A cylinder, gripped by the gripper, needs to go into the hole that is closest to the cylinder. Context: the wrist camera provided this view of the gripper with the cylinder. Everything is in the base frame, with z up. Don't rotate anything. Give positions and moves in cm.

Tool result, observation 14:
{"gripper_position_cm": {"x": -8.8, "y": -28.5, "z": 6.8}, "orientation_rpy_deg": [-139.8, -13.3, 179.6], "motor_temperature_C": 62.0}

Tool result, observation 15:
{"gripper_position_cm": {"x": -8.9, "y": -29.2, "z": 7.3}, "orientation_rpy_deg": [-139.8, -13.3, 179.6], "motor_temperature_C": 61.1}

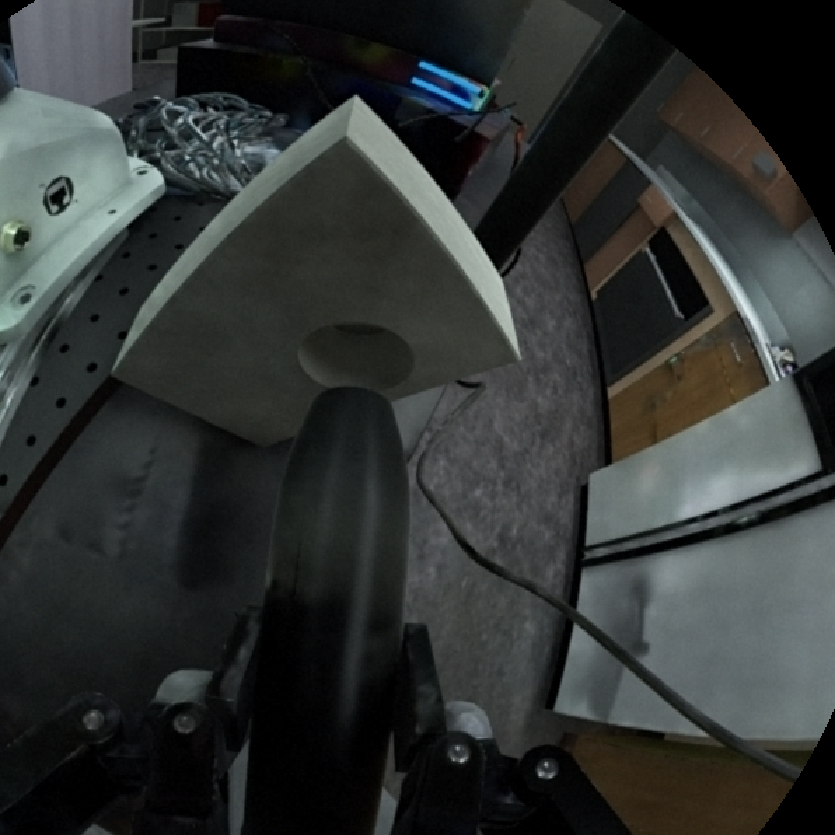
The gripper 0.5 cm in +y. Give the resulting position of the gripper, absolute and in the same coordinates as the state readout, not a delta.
{"x": -8.9, "y": -28.7, "z": 7.3}
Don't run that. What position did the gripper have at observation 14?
{"x": -8.8, "y": -28.5, "z": 6.8}
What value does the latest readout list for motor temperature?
61.1 C
